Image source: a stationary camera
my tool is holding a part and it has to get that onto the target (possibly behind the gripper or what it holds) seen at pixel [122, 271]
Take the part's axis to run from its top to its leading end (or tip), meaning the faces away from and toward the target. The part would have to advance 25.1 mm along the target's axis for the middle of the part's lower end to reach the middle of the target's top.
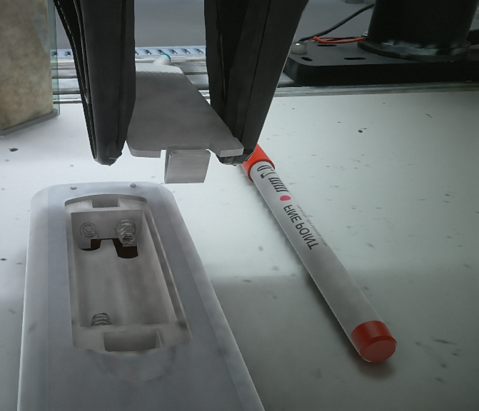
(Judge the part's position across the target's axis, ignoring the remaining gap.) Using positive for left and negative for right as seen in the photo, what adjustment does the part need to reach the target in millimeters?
+13 mm

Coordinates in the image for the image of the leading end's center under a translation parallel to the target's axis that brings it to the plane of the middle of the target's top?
(176, 272)

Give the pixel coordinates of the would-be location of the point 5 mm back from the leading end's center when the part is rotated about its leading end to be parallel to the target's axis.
(185, 162)

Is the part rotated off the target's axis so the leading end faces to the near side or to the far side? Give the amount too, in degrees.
far side, 3°

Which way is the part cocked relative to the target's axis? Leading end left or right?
left

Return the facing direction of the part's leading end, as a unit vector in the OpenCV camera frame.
[-0.06, 0.84, 0.54]

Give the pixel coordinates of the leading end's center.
(183, 182)

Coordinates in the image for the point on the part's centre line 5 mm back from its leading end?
(186, 162)

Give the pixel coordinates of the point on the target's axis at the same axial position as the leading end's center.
(123, 182)
